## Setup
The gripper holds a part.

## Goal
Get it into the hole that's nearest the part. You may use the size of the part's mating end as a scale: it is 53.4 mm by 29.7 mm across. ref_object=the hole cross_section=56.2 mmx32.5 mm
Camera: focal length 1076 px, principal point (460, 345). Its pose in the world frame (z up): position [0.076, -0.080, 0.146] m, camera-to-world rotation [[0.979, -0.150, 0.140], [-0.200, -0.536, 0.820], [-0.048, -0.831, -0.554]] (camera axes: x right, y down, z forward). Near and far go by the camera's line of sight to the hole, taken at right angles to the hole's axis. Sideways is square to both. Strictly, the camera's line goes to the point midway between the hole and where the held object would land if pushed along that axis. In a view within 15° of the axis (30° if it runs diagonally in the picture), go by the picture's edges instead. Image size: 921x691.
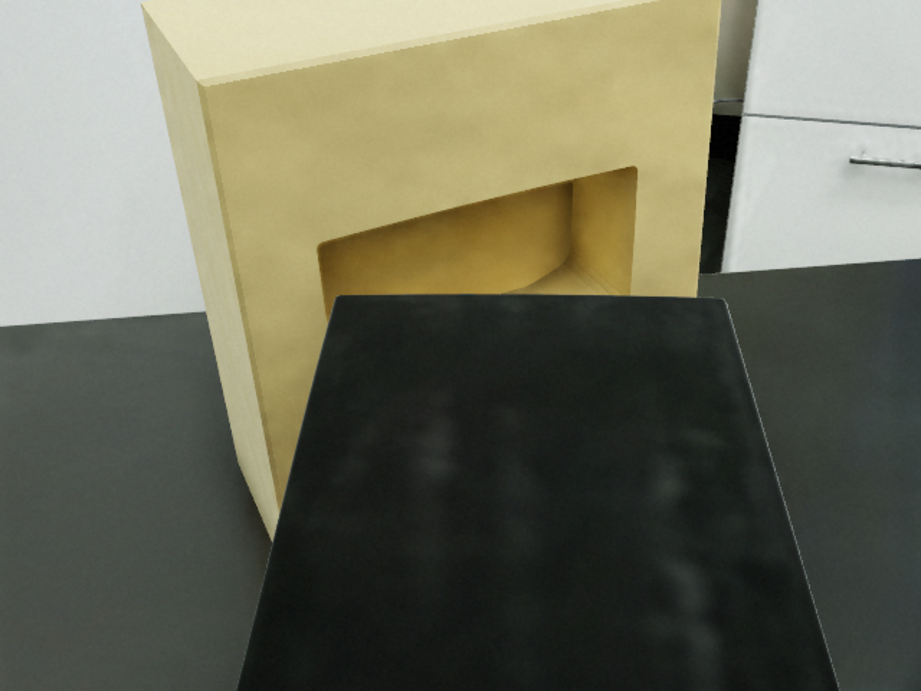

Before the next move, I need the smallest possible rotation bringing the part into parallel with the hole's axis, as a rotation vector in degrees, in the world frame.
[-1, 0, 27]

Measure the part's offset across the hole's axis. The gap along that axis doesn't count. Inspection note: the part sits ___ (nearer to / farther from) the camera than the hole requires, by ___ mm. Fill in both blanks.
Nearer to, 4.8 mm

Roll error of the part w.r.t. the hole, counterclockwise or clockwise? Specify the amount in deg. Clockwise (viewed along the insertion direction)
Clockwise, 1°

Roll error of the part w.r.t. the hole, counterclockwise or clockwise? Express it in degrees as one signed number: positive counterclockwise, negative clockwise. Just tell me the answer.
-1

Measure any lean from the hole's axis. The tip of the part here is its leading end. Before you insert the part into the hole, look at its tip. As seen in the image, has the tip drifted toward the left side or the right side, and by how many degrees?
The right side, 23 degrees

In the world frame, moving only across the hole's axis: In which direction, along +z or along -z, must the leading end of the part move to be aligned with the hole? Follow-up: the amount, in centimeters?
-z, 0.13 cm
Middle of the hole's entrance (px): (488, 288)
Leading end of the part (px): (527, 378)
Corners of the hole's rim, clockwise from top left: (315, 241), (638, 162), (630, 326), (339, 413)
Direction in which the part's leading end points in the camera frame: [0.05, -0.57, 0.82]
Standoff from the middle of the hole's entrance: 2.77 cm
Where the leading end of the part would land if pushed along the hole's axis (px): (450, 291)
